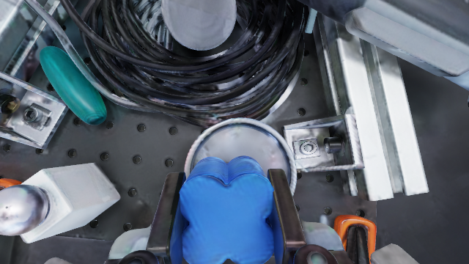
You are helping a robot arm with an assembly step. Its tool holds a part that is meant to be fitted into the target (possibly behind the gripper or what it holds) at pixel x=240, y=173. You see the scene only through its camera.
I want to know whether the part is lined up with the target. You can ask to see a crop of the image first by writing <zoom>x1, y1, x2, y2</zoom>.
<zoom>140, 64, 340, 264</zoom>
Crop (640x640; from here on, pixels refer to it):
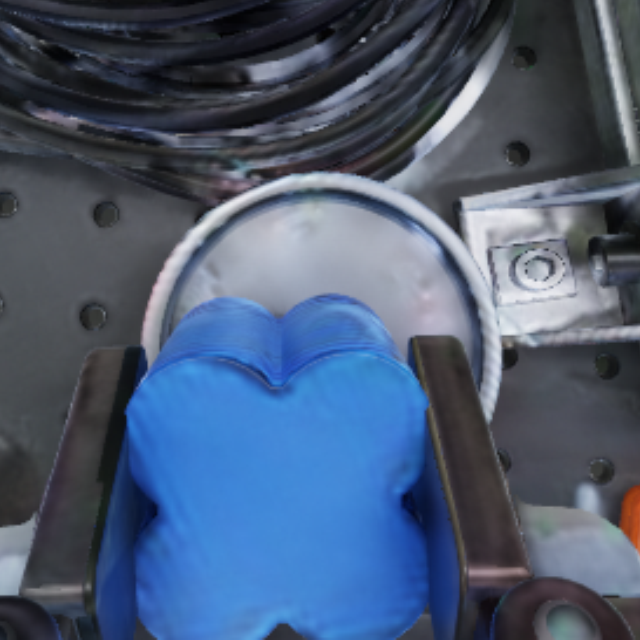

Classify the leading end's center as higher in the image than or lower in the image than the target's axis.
lower

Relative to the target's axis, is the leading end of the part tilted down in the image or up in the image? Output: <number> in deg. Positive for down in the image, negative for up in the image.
-10

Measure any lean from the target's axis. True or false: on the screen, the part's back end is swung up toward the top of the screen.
False
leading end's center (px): [281, 403]
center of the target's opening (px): [322, 350]
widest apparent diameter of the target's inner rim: 327 px
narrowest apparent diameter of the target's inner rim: 320 px
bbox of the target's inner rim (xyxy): [161, 191, 481, 516]
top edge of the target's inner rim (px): [321, 190]
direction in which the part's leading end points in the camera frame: [-0.02, -0.07, 1.00]

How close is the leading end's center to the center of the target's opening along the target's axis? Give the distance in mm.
Hard to tell when looking along the axis: roughly 0 to 14 mm. A side view would help.
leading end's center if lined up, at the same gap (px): [324, 353]
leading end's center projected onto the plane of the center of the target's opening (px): [281, 398]
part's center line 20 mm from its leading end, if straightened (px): [281, 420]
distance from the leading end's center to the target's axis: 11.0 mm
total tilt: 10 degrees
